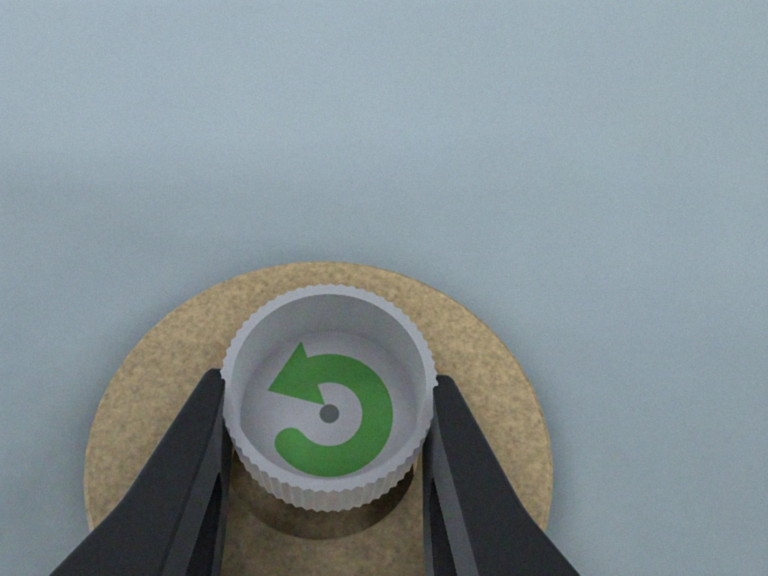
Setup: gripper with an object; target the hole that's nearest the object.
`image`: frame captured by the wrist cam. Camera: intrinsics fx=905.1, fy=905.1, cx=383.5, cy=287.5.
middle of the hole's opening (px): (322, 445)
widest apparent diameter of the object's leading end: 191 px
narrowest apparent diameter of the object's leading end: 184 px
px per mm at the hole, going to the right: 6.0
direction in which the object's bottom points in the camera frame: [-0.05, 0.42, 0.91]
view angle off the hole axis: 25°
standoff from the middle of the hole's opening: 8.2 mm
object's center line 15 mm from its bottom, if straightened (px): (329, 370)
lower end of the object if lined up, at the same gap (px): (321, 423)
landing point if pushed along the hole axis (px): (329, 439)
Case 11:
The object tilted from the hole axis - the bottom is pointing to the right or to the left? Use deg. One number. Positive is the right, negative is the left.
0
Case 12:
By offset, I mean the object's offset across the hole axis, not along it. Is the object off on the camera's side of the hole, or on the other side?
the other side
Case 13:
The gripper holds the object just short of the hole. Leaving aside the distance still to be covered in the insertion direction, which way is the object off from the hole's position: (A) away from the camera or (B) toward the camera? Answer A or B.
A
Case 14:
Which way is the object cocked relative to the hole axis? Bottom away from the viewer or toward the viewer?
away
